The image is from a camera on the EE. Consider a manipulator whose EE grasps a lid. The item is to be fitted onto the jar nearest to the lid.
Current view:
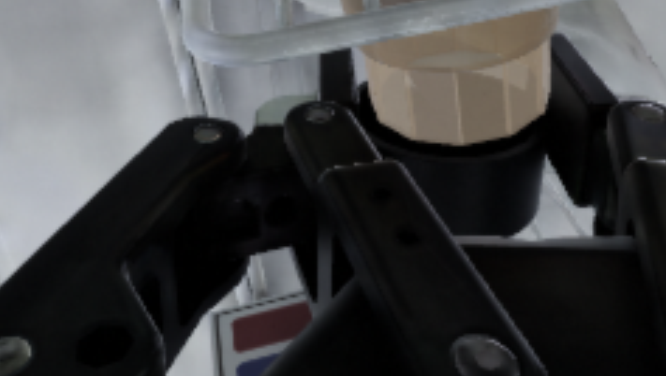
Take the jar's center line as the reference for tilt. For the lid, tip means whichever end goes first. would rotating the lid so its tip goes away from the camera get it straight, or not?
no
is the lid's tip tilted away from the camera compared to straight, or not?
yes
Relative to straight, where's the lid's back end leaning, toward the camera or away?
It's leaning toward the camera.
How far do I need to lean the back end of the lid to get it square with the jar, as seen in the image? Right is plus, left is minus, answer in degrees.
7°
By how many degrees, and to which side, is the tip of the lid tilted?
7° to the right
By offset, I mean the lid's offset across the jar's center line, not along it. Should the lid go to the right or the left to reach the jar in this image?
The right
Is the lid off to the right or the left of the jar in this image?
The left
